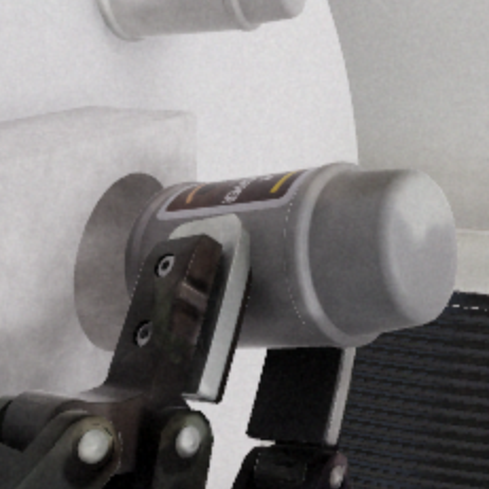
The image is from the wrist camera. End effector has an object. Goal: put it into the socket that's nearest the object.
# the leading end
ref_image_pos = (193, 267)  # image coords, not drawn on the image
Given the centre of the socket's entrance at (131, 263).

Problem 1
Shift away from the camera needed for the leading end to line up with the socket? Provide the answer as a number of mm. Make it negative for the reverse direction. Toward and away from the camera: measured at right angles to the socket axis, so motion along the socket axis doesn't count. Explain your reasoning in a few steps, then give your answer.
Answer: Leading end at (193, 267), socket at (131, 263)
Gap along the axis ≈ 17.5 mm
Pushed straight in, it lands at (136, 255)
Its miss has a component of 4.0 px away from the camera
Scale that way ≈ 1.91 px/mm
Offset = 4.0 / 1.91 = 2.1 mm
Answer: -2.1

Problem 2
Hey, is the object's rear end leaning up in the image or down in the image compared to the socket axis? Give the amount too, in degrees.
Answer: up, 8 deg

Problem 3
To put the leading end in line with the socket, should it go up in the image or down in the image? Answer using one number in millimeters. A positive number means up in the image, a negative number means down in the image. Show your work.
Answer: Leading end at (193, 267), socket at (131, 263)
Gap along the axis ≈ 17.5 mm
Pushed straight in, it lands at (136, 255)
Its miss has a component of 8.4 px up in the image
Scale that way ≈ 3.62 px/mm
Offset = 8.4 / 3.62 = 2.3 mm
Answer: -2.3

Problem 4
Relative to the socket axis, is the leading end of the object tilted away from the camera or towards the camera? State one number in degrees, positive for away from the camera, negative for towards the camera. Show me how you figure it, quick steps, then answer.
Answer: If it were straight, the object would be seen about 64° from end-on
It's seen about 40° from end-on
Its rear end leans 64 - 40 = 24° towards the camera, so its leading end points away from the camera
Answer: 24
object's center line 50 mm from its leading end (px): (353, 258)
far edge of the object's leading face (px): (253, 273)
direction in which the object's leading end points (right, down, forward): [-0.63, 0.22, 0.74]
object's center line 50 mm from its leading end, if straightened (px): (384, 298)
